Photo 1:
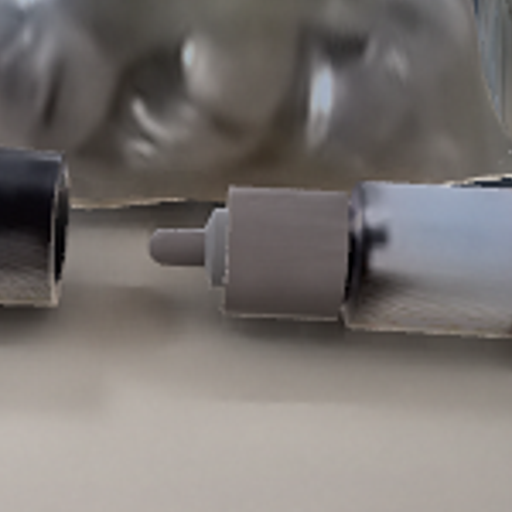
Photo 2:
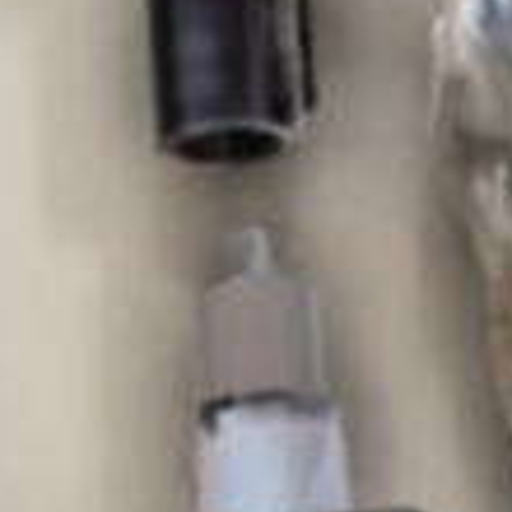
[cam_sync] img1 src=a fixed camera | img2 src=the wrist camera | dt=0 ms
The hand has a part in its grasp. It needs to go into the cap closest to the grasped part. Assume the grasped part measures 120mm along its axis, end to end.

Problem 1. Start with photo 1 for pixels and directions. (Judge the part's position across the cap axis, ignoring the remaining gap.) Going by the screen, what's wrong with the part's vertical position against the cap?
It's low
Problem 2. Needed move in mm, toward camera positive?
2 mm
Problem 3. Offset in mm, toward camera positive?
-2 mm
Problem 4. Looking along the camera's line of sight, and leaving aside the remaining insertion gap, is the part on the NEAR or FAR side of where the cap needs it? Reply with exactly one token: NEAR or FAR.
FAR
